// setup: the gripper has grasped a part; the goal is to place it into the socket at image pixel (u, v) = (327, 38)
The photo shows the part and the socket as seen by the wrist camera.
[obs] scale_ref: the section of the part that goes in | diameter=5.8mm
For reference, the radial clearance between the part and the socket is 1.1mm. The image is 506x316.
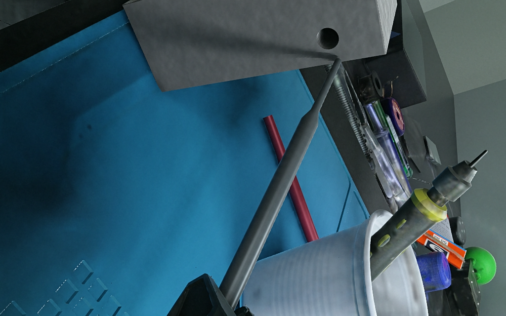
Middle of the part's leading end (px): (338,60)
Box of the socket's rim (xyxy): [316, 27, 338, 49]
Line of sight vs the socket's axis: 23°
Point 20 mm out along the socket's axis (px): (316,61)
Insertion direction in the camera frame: [0.31, -0.56, 0.77]
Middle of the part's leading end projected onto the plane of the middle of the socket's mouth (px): (339,59)
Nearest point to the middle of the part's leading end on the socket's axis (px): (326,40)
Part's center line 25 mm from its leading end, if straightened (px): (325,92)

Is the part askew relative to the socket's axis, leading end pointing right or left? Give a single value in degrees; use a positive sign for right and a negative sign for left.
1

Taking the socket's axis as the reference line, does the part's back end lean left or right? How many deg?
1° left

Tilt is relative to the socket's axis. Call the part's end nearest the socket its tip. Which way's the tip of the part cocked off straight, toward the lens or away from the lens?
Toward

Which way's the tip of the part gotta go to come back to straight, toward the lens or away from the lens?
Away

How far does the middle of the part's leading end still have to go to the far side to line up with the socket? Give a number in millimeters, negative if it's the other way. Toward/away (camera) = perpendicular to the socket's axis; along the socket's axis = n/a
-5.3

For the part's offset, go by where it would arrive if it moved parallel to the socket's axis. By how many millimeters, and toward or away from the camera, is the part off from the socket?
5.3 mm away from the camera.
